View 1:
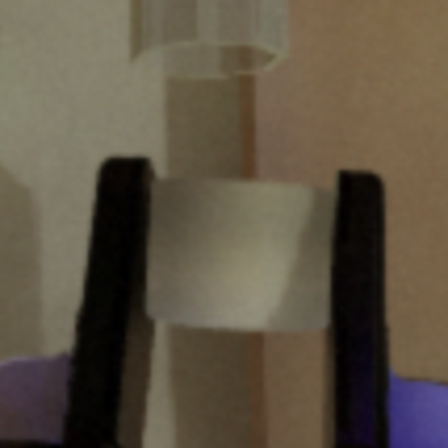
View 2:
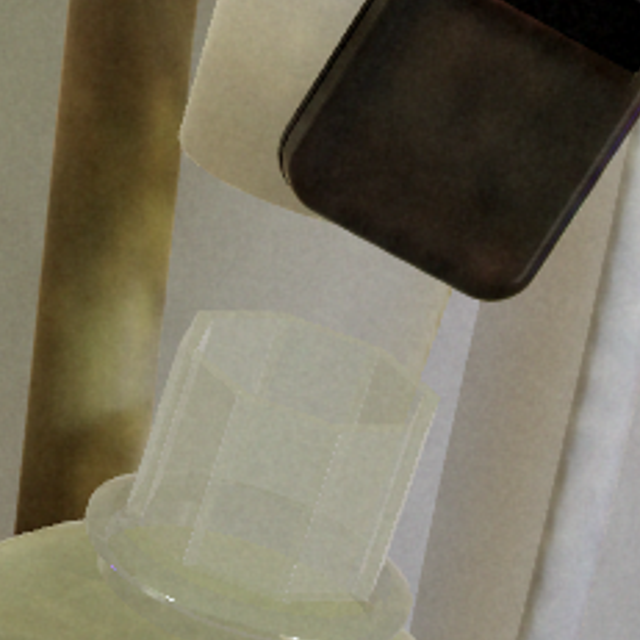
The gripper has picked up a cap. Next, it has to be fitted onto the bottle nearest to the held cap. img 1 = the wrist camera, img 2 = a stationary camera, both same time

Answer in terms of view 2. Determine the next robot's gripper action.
Swing the cap's rear end 3° to the right and 5° nearer to the camera, pivoting on its leading end. Shift the cap 2 mm to the right and 5 mm further from the camera. Then push it straight on.
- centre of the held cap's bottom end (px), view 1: [245, 188]
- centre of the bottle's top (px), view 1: [209, 60]
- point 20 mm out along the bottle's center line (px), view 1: [213, 198]
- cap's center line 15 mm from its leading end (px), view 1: [239, 292]
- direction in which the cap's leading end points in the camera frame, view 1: [0.06, -0.99, 0.14]
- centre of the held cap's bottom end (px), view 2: [347, 182]
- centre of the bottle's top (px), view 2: [310, 370]
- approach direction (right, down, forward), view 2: [-0.26, 0.90, 0.34]
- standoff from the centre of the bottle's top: 18 mm
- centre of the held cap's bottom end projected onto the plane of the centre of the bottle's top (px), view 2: [280, 385]
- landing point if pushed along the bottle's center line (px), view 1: [241, 64]

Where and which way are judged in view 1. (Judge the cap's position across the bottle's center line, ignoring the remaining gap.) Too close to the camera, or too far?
Too far.

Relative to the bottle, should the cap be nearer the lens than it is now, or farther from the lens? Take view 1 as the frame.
Nearer
